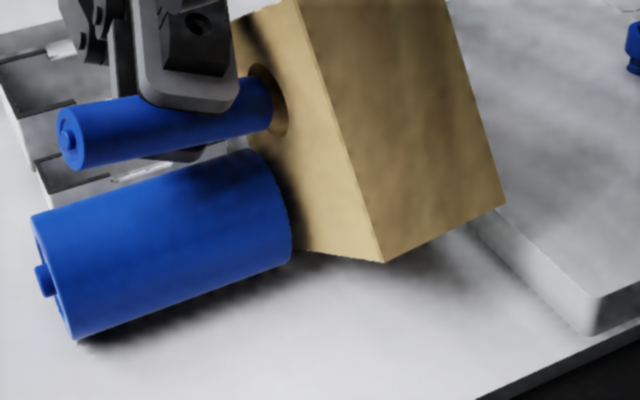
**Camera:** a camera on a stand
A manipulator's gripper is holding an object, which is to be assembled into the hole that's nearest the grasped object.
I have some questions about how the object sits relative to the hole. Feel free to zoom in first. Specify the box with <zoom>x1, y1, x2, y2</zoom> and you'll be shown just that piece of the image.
<zoom>60, 0, 310, 250</zoom>
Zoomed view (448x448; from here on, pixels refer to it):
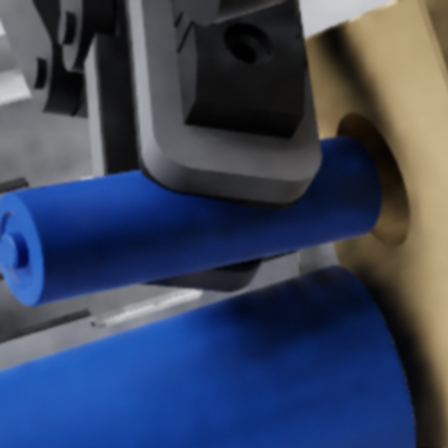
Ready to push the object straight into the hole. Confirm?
No. Tilt the object's rear end 8 deg down in the image and 11 deg farther from the camera, pivoting on its leading end. Then slide it straight in.
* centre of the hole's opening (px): (371, 180)
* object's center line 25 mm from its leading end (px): (196, 215)
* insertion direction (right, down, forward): [0.83, -0.37, 0.41]
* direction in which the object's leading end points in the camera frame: [0.78, -0.22, 0.59]
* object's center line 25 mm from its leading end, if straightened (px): (192, 246)
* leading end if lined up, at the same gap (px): (354, 187)
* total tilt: 13 deg
